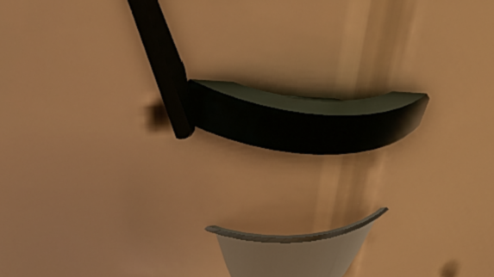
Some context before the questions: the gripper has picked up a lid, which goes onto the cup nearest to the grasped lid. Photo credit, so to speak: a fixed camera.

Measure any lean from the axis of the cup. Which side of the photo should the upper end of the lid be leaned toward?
The left.
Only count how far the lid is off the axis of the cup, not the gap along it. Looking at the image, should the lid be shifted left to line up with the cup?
No
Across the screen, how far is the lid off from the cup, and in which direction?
1 mm to the left
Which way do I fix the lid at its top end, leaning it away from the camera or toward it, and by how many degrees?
Away from the camera, 3.8°
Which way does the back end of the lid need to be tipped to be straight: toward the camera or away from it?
The back end needs to be tipped away from the camera.
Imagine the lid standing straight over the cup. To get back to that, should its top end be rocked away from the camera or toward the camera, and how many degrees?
Away from the camera, 3.8 degrees.
